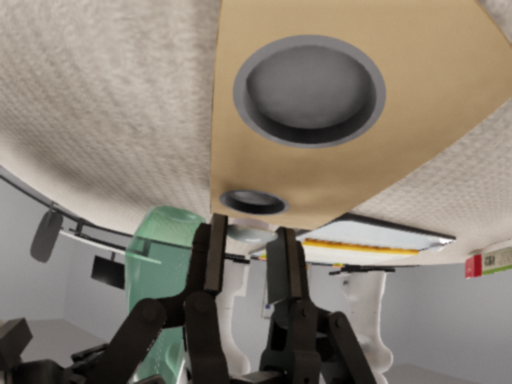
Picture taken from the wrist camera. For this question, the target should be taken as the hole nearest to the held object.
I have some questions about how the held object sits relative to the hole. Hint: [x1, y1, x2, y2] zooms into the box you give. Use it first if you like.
[220, 170, 330, 280]
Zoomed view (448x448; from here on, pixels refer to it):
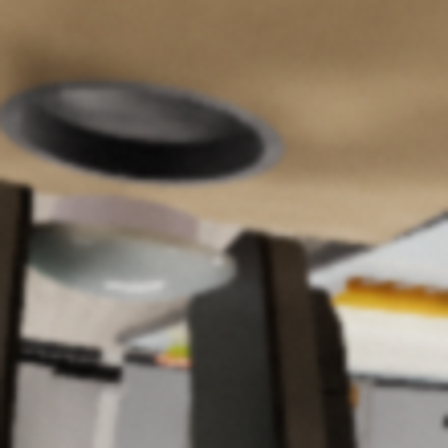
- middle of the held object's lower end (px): [125, 215]
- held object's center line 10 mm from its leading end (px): [115, 292]
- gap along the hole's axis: 11.8 mm
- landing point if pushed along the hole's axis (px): [136, 130]
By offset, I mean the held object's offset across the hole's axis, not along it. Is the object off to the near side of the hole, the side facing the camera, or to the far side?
near
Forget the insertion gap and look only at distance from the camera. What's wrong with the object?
Too close to the camera.
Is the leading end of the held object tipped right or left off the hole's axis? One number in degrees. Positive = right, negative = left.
+1
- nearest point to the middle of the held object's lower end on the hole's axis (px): [128, 224]
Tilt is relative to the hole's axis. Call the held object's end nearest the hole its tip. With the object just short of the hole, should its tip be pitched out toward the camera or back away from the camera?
Back away from the camera
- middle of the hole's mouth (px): [139, 140]
